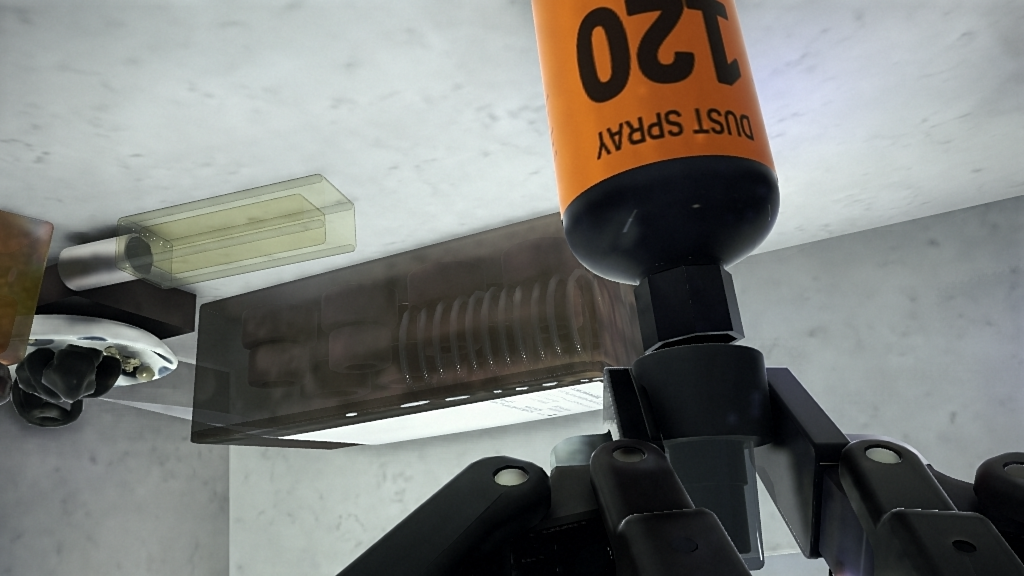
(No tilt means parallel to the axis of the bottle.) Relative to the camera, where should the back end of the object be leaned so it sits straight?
Away from the camera

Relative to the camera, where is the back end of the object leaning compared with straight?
Toward the camera

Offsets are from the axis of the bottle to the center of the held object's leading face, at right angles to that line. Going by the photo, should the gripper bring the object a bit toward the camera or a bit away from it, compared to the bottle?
A bit away from the camera, 4.6 mm.

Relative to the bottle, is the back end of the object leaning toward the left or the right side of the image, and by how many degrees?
Toward the left side, 5 degrees

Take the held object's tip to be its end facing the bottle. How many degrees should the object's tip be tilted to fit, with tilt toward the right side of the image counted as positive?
-5°

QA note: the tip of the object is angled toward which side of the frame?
Right
